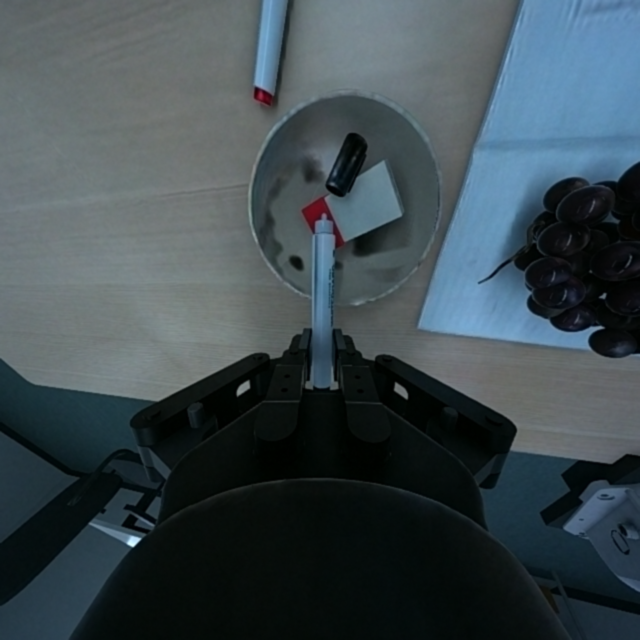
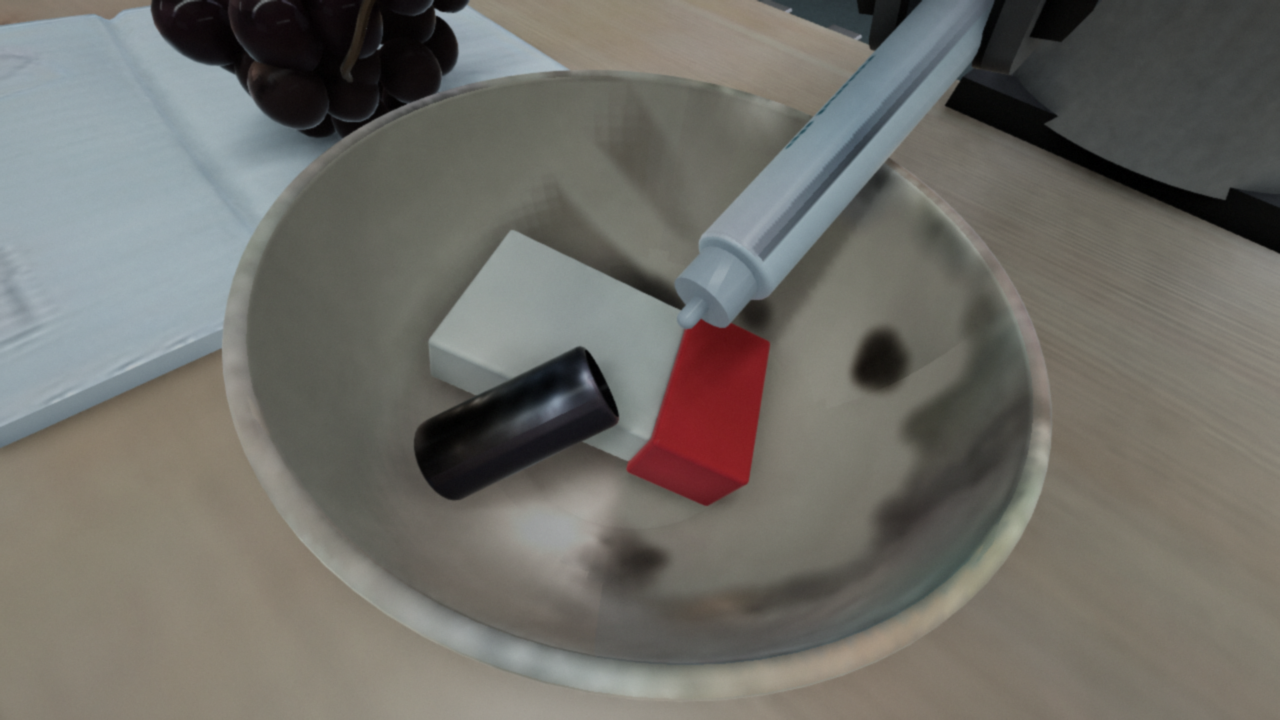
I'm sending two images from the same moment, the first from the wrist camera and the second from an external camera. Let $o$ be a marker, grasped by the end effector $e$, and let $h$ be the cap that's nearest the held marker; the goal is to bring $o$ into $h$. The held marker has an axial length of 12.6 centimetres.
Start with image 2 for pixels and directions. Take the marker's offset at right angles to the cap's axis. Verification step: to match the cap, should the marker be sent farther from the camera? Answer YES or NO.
YES
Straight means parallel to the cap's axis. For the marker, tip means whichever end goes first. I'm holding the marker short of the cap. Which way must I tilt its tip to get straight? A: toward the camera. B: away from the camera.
B
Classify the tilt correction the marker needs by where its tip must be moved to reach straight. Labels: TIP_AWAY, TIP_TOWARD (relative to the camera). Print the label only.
TIP_AWAY
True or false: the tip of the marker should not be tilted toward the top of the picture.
False
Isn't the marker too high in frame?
Yes
